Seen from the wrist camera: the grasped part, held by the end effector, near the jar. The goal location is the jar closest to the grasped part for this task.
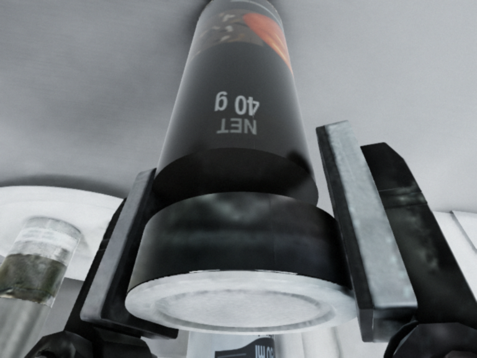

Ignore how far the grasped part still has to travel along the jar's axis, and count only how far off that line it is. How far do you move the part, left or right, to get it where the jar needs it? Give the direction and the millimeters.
2 mm left

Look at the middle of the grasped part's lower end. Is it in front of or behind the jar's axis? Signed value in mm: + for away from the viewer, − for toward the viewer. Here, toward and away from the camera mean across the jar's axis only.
-3
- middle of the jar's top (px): (234, 205)
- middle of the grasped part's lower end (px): (242, 248)
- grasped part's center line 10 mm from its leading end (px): (242, 299)
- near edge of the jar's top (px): (234, 146)
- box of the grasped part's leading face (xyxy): [143, 191, 343, 280]
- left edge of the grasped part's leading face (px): (147, 246)

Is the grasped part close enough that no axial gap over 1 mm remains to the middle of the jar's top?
no
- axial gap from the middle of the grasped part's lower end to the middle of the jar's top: 12 mm
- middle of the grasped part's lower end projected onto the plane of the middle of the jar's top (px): (243, 200)
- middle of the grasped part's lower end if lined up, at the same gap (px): (233, 253)
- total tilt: 0.7°
